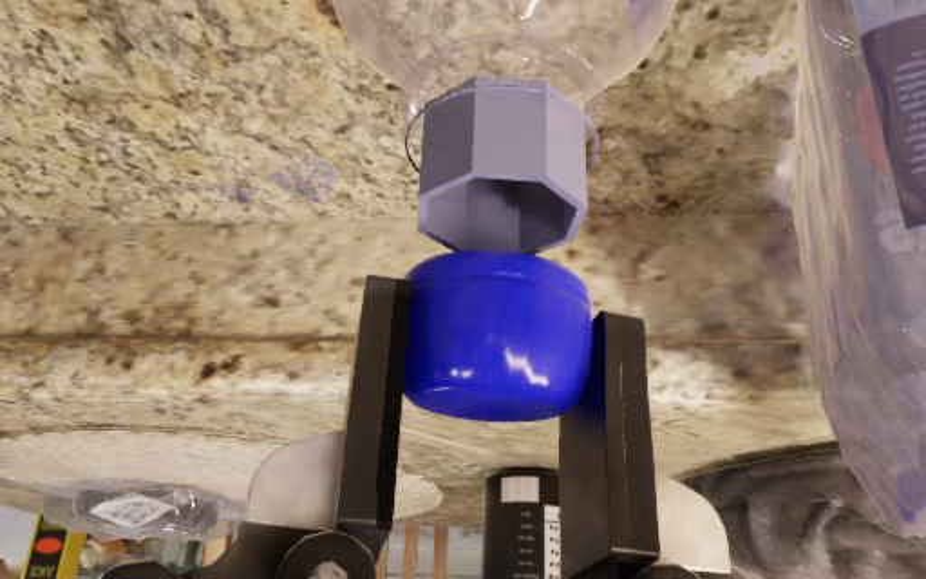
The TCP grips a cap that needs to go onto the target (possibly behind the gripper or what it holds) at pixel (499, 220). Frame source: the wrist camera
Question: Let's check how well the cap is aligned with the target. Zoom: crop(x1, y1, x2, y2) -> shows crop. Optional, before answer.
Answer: crop(280, 100, 690, 510)
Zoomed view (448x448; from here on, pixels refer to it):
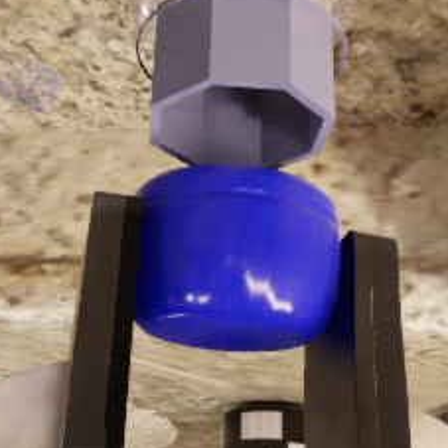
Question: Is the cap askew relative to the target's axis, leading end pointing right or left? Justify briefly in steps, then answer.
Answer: Leading end at x=234, y=203
20 mm back along its center line: x=226, y=331
If it were straight, that would be at x=231, y=329
The difference has a component of 5.3 px left
At about 6.97 px/mm, that's 5.3 / 6.97 = 0.8 mm
Its back end leans asin(0.8 / 20) = 2° that way, so its leading end points right
=> Right
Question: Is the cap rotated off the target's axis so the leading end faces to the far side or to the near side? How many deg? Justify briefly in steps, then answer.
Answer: Leading end at x=234, y=203
20 mm back along its center line: x=226, y=331
If it were straight, that would be at x=231, y=329
The difference has a component of 2.8 px to the far side
At about 2.03 px/mm, that's 2.8 / 2.03 = 1.4 mm
Its back end leans asin(1.4 / 20) = 4° that way, so its leading end points to the near side
=> Near side, 4°
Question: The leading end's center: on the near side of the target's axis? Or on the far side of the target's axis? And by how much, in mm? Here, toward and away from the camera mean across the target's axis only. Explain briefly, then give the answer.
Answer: Leading end at x=234, y=203, target at x=238, y=131
Gap along the axis ≈ 4.0 mm
Pushed straight on, it lands at x=235, y=180
Its miss has a component of 48.6 px to the far side
Scale that way ≈ 3.27 px/mm
Offset = 48.6 / 3.27 = 14.9 mm
=> Far side, 14.9 mm
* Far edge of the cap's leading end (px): x=234, y=236
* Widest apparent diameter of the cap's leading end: 203 px
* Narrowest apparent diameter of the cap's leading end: 75 px
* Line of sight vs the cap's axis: 69°
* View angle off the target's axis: 60°
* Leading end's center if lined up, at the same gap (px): x=238, y=156
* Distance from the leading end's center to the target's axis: 14.9 mm
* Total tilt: 5°
